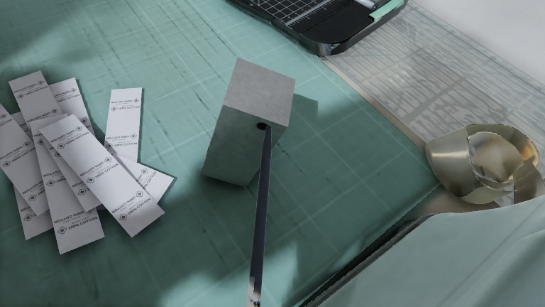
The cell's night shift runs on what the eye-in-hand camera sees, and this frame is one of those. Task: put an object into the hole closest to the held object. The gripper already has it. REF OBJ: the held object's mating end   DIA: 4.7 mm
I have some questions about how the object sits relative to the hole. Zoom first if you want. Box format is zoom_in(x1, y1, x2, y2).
zoom_in(240, 90, 340, 190)
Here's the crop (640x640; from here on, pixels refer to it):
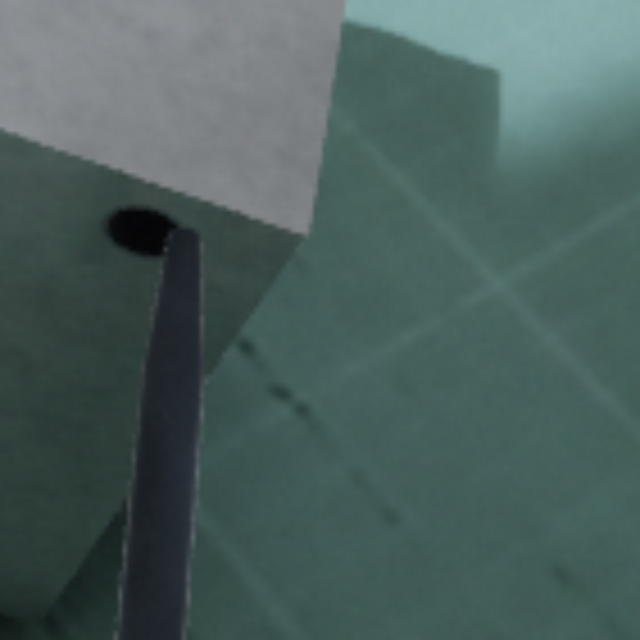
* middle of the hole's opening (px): (144, 232)
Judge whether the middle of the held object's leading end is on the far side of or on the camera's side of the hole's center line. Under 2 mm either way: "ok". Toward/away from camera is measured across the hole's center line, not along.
camera's side
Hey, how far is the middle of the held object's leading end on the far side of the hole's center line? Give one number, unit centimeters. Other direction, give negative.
-0.38
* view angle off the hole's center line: 53°
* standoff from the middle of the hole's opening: 0.26 cm
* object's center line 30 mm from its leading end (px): (154, 599)
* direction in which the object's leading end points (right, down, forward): [0.06, -0.85, 0.52]
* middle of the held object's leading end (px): (184, 237)
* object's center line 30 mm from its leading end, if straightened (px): (113, 589)
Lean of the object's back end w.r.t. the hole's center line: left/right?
right
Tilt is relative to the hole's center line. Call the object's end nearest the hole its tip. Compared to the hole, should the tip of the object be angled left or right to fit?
Right.
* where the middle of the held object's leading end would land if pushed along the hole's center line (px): (189, 211)
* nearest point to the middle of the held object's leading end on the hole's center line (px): (138, 258)
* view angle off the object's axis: 54°
